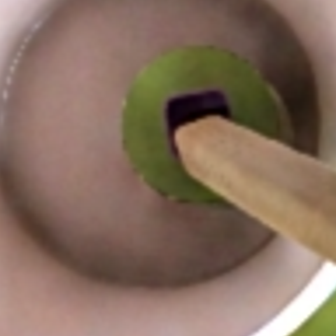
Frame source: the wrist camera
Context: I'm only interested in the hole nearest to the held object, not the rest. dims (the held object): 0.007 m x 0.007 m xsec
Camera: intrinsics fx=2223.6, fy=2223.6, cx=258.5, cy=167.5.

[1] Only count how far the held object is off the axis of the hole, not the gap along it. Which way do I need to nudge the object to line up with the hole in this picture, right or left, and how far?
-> Left, 1 mm
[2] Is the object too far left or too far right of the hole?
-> right
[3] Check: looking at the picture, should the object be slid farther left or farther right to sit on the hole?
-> Farther left
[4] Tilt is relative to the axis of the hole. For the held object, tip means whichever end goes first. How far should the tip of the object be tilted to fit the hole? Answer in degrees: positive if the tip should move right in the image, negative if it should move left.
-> +14°
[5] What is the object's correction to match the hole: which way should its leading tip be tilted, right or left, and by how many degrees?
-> Right, 14 degrees
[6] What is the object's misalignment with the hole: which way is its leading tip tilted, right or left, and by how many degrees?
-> Left, 14 degrees
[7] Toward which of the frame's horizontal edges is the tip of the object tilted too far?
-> Toward the top edge
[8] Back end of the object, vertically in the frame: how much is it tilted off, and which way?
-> 7°, down
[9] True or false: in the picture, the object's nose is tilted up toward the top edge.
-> True
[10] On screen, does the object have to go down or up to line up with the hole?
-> Up
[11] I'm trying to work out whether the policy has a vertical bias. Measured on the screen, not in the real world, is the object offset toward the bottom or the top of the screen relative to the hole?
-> Bottom
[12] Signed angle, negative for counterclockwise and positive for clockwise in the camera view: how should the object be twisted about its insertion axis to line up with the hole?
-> 10°
